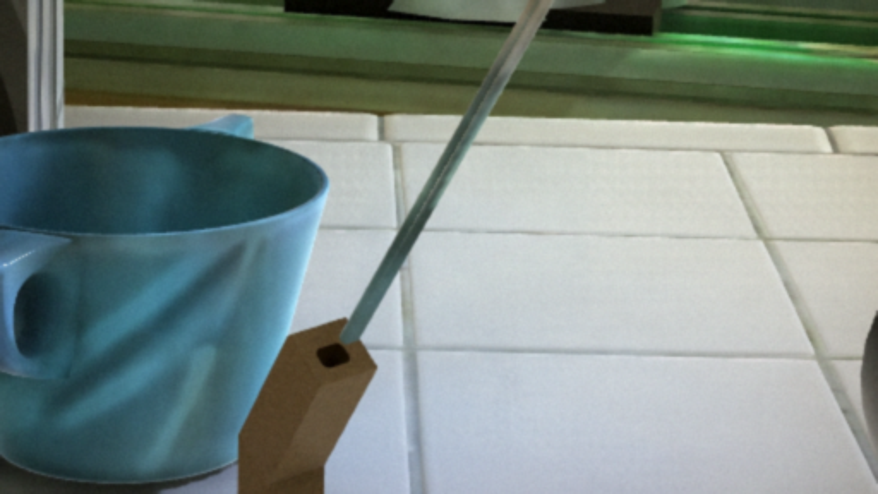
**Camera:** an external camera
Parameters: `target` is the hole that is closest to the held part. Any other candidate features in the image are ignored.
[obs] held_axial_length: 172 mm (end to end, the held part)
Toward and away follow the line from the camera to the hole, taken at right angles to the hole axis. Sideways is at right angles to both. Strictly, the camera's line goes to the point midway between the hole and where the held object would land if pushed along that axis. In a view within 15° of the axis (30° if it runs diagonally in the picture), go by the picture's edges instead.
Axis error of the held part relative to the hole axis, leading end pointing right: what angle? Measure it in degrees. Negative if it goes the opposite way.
-1.2
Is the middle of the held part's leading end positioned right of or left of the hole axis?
right
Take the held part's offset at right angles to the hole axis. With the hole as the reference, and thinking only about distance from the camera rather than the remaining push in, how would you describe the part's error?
Closer to the camera than the target
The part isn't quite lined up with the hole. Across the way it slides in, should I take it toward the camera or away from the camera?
away
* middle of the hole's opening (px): (333, 355)
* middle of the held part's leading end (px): (349, 337)
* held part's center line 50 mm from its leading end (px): (432, 191)
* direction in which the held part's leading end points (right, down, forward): [-0.34, 0.58, 0.74]
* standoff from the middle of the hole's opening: 9 mm
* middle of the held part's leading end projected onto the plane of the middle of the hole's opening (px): (335, 363)
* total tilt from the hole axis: 1.2°
